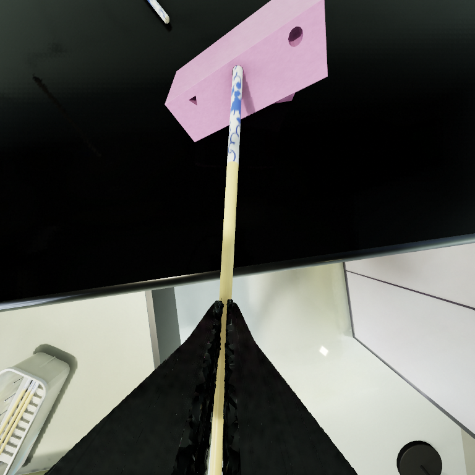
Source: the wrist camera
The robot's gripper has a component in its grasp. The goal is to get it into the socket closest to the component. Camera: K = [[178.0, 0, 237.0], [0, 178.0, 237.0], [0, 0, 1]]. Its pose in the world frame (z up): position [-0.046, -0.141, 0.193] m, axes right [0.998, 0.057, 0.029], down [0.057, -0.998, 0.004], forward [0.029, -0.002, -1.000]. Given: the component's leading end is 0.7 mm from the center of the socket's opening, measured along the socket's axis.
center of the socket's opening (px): (237, 73)
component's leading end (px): (237, 70)
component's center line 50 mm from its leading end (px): (234, 130)
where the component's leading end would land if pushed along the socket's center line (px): (237, 69)
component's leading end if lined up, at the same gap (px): (237, 73)
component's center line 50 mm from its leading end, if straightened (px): (234, 113)

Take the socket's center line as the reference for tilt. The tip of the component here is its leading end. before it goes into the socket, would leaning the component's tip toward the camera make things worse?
yes

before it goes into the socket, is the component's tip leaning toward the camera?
yes

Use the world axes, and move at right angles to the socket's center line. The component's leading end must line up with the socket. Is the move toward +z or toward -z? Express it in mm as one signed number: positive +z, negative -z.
-1.7

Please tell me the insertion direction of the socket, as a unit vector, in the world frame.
[0.00, 0.91, -0.42]

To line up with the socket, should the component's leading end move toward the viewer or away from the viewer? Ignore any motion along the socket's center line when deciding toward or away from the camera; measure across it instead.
away

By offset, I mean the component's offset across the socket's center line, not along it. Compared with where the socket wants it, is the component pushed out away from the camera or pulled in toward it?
Pulled in

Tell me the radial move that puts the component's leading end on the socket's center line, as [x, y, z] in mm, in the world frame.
[0.0, -0.8, -1.7]

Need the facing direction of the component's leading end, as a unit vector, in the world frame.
[-0.01, 0.98, -0.21]
